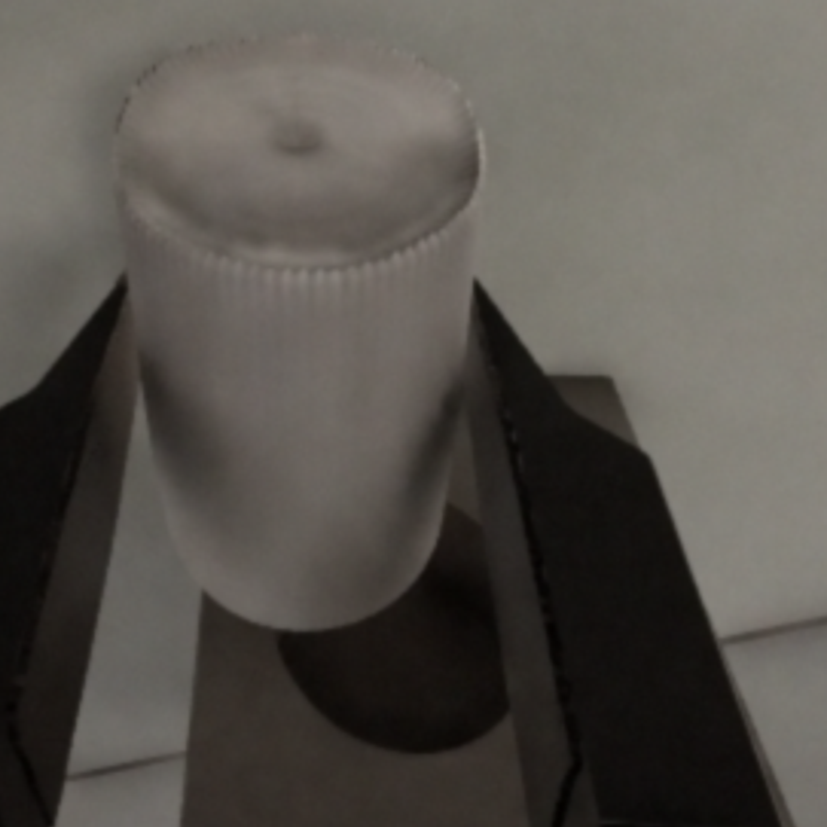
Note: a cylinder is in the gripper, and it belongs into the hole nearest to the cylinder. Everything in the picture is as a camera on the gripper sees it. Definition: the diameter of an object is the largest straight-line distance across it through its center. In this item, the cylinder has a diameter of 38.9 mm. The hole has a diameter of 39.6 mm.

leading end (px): (301, 486)
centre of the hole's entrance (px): (398, 602)
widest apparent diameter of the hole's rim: 283 px
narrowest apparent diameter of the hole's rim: 245 px
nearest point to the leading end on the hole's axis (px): (408, 487)
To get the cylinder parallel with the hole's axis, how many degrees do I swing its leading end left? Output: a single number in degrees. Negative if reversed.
0
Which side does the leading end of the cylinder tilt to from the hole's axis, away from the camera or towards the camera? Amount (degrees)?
7° away
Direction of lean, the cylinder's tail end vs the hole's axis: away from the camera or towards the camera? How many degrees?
7° towards
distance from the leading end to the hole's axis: 14.6 mm
